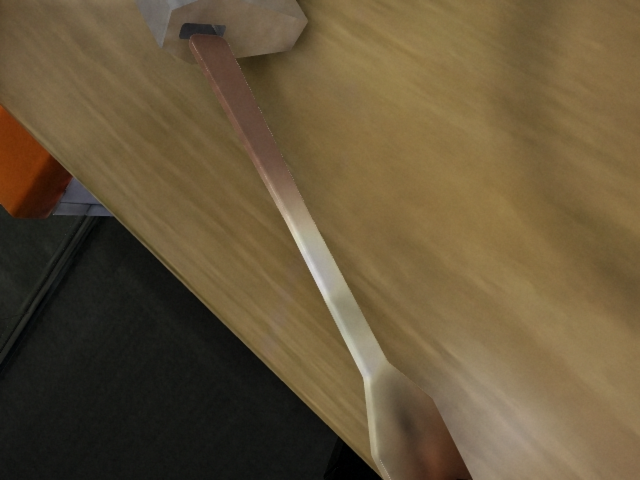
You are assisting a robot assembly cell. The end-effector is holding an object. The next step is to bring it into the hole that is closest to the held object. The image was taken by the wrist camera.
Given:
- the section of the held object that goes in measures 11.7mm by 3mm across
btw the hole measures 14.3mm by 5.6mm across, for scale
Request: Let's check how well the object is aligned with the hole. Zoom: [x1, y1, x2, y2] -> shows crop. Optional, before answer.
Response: [100, 0, 300, 200]
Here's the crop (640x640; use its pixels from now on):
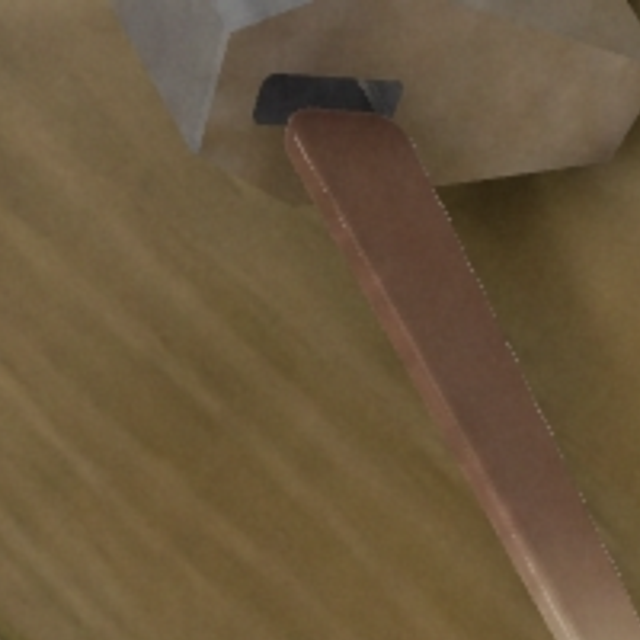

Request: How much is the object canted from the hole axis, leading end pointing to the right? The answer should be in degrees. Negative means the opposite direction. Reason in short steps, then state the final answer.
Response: Leading end at (336, 119)
30 mm back along its center line: (481, 401)
If it were straight, that would be at (495, 398)
The difference has a component of 13.9 px to the left
At about 11.47 px/mm, that's 13.9 / 11.47 = 1.2 mm
Its tail end leans asin(1.2 / 30) = 2° that way, so its leading end points to the right
Answer: 2

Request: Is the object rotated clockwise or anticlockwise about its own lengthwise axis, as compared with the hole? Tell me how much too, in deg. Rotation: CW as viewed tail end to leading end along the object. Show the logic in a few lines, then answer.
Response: Across its leading end, its midline runs from (279, 115) to (389, 122)
Matched to the hole, that would run from (279, 114) to (389, 123)
So it's rolled about 1° anticlockwise
Answer: 1° anticlockwise

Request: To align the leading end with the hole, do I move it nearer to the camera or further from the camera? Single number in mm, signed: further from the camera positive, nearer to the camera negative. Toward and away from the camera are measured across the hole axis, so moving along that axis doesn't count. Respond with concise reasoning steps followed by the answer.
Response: Leading end at (336, 119), hole at (330, 102)
Gap along the axis ≈ 2.9 mm
Pushed straight in, it lands at (321, 93)
Its miss has a component of 12.4 px nearer to the camera
Scale that way ≈ 8.17 px/mm
Offset = 12.4 / 8.17 = 1.5 mm
Answer: 1.5

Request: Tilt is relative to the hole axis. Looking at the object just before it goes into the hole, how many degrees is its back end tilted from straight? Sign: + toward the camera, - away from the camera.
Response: +2°

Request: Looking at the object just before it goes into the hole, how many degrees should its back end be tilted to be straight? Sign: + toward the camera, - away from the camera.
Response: -2°
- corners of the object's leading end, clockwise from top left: (284, 101), (394, 109), (384, 135), (275, 128)
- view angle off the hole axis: 52°
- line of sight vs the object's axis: 51°
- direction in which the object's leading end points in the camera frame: [-0.46, -0.88, 0.12]
